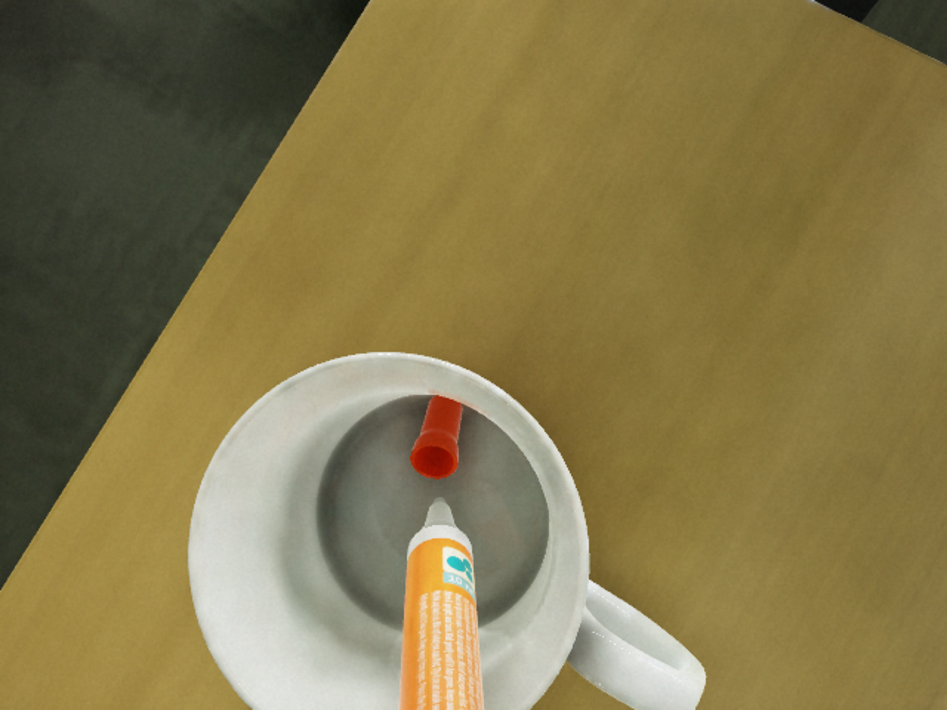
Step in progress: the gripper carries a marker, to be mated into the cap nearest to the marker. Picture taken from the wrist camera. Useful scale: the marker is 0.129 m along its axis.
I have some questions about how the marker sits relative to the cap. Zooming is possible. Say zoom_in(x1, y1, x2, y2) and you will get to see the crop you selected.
zoom_in(320, 370, 560, 610)
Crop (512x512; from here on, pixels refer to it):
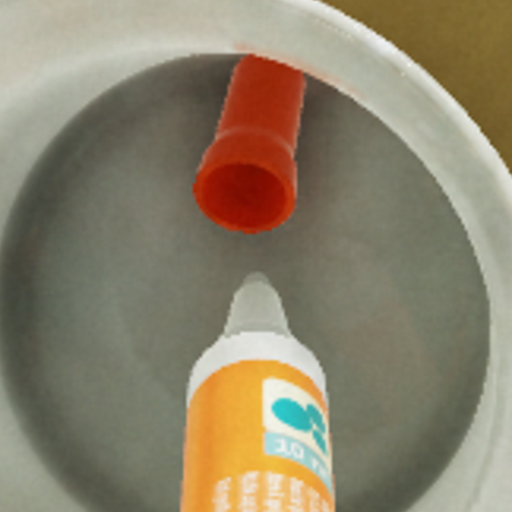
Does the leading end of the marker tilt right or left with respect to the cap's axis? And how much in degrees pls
left, 6 degrees
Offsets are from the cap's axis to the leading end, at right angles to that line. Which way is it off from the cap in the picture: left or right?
Right
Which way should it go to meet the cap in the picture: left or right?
Left
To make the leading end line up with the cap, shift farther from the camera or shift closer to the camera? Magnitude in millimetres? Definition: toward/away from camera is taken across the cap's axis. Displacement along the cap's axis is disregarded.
farther, 3.2 mm
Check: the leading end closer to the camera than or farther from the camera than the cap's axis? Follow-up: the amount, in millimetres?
closer, 3.2 mm
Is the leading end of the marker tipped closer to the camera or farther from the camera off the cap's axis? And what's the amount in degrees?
farther, 17 degrees
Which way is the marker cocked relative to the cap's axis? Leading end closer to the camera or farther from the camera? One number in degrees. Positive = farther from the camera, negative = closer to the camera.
17
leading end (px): [256, 281]
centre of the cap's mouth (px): [244, 195]
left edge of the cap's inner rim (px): [201, 186]
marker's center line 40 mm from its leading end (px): [257, 472]
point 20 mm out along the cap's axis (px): [223, 295]
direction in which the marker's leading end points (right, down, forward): [-0.05, -0.33, 0.94]
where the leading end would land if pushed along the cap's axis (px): [274, 184]
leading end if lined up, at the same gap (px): [224, 291]
